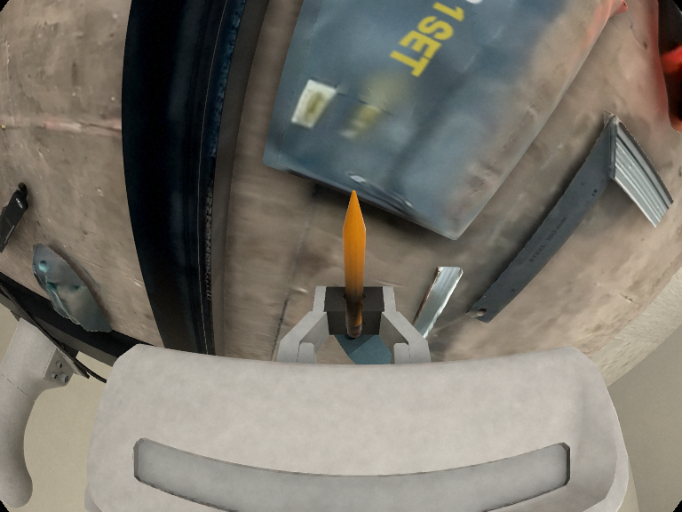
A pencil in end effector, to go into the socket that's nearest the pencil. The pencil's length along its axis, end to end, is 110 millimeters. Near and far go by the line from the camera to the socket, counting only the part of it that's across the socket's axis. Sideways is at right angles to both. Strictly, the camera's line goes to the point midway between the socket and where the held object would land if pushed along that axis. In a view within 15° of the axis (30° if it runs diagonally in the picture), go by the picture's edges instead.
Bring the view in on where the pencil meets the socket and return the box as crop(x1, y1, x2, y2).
crop(300, 290, 400, 390)
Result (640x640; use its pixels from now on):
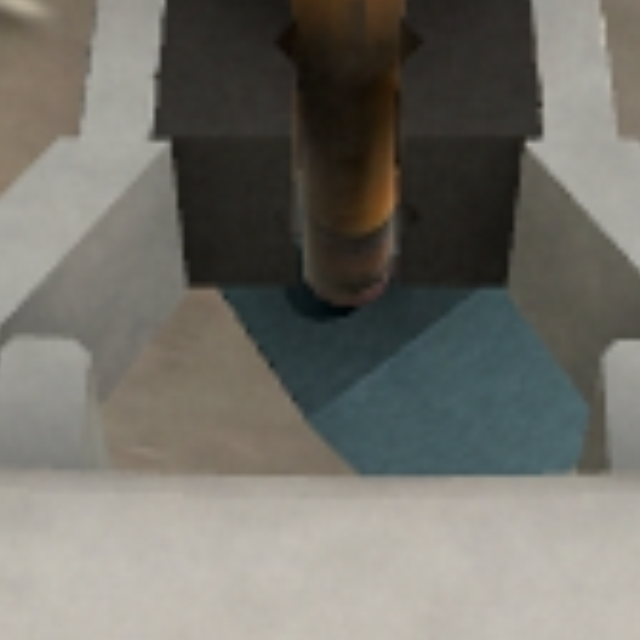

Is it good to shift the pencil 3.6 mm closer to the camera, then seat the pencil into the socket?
No. That move goes the wrong way. Tilt the pencil's back end 14 degrees left and 24 degrees farther from the camera, pivoting on its leading end. Shift the pencil 3.6 mm farther from the camera. Then push it straight in.
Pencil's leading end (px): (347, 273)
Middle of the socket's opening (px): (334, 272)
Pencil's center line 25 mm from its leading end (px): (347, 163)
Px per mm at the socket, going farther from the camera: 7.6
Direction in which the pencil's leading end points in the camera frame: [0.04, 0.61, 0.80]
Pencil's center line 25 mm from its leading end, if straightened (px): (227, 127)
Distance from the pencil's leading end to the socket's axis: 3.7 mm
